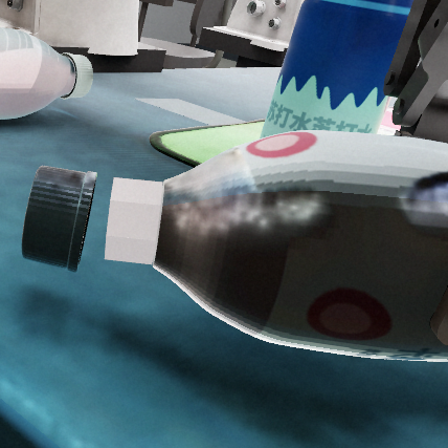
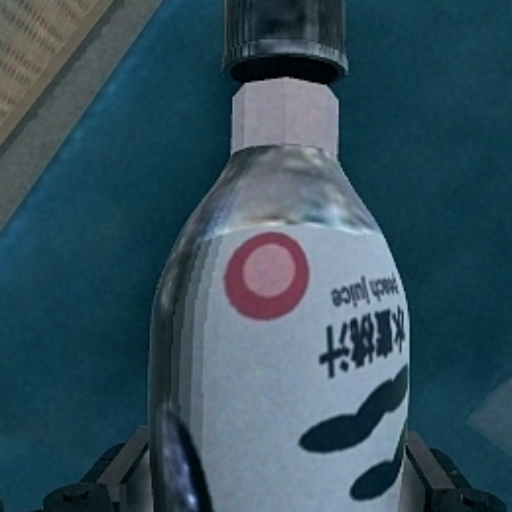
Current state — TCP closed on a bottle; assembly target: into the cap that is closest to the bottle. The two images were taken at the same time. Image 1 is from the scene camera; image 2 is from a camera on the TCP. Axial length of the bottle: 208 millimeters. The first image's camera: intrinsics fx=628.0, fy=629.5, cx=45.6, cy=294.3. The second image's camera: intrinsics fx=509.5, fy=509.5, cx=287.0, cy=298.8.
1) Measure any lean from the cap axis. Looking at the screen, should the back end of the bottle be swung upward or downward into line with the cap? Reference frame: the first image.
downward
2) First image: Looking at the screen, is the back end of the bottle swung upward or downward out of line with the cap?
upward
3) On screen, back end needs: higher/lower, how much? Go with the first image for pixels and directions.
Lower, 5°
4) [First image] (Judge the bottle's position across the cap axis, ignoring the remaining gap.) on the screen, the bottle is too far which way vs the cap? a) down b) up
b
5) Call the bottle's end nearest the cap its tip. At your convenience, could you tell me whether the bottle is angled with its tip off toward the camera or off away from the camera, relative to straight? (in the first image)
Away
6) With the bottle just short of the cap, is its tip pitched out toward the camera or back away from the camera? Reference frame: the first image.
Back away from the camera
